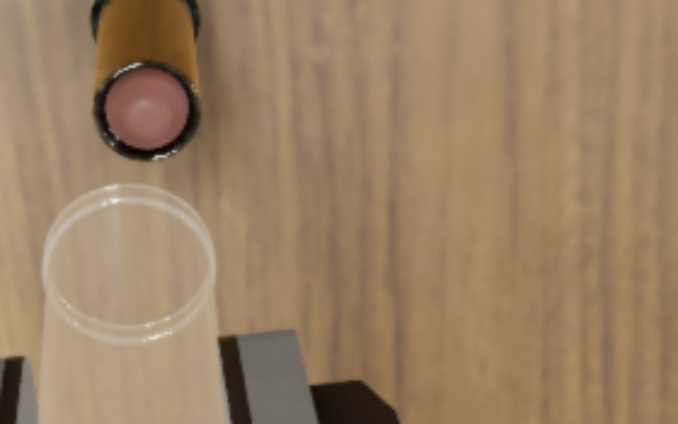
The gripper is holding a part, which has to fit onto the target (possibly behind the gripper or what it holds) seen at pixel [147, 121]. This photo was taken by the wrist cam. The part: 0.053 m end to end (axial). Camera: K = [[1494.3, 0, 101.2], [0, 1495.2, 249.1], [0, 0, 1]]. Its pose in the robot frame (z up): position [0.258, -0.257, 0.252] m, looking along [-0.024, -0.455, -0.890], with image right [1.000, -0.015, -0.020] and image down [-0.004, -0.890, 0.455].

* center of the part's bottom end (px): x=128, y=257
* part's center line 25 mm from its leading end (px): x=132, y=400
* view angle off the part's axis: 32°
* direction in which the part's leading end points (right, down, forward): [0.00, -0.52, 0.85]
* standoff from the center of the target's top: 48.6 mm
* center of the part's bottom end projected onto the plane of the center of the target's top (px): x=130, y=92
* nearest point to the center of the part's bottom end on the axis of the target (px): x=150, y=292
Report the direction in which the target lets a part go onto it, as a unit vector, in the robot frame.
[0.00, 0.00, -1.00]
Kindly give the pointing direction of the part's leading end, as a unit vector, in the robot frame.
[-0.02, 0.08, -1.00]
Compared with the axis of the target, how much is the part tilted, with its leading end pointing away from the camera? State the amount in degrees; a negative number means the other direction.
-5
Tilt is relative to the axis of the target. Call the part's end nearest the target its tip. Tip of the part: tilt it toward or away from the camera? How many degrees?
Away, 5°
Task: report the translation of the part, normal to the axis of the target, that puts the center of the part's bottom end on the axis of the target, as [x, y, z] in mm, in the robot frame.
[2.3, -4.3, 0.0]
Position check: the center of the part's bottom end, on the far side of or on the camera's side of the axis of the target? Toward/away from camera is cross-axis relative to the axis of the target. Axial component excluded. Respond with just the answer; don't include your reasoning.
camera's side
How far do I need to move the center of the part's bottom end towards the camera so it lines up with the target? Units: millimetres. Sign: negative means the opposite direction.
-4.3
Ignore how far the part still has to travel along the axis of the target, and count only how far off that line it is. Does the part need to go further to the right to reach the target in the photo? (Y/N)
Y
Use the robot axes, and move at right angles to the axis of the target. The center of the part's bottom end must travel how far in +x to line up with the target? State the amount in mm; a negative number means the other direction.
2.3
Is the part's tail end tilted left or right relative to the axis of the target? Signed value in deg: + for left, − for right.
-1
